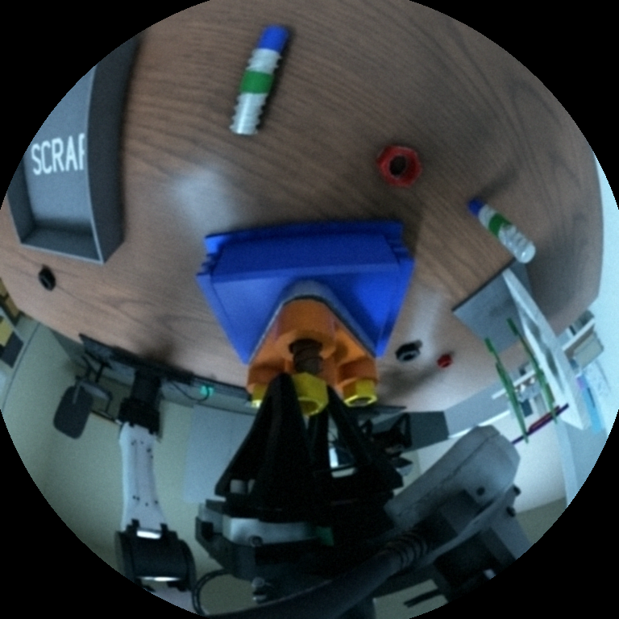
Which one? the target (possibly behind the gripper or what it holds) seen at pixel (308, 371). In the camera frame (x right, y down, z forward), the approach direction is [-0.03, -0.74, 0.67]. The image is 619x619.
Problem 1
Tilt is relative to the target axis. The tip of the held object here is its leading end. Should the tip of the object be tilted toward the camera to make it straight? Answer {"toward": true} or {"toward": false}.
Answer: {"toward": true}

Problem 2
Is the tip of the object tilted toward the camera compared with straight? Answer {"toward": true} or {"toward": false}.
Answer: {"toward": false}

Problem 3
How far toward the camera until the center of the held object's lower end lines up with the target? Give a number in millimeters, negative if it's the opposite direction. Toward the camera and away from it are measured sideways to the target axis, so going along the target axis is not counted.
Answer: 6.1

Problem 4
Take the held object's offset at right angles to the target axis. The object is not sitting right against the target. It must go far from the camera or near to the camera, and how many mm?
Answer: Near to the camera, by 6.1 mm.

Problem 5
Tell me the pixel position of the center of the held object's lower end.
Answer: (299, 385)

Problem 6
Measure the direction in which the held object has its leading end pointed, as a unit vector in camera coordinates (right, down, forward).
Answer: [-0.08, -0.66, 0.74]

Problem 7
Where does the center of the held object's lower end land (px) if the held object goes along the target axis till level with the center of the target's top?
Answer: (299, 375)
